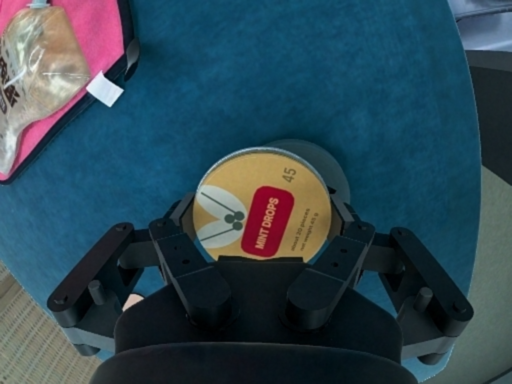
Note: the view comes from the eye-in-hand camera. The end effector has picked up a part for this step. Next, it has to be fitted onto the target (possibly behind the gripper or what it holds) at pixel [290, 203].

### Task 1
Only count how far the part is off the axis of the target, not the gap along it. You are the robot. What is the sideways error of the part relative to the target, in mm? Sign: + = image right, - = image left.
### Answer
-16.1 mm

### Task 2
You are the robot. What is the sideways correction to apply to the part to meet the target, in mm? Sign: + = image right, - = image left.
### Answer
+16.1 mm

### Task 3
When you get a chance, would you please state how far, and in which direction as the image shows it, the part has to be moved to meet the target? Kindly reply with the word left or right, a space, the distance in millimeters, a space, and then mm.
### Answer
right 16.1 mm

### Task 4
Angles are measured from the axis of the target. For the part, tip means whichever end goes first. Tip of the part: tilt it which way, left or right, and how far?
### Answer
4° to the right

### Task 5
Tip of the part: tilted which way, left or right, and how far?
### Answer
4° to the left

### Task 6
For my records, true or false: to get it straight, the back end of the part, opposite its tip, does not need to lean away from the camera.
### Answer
False
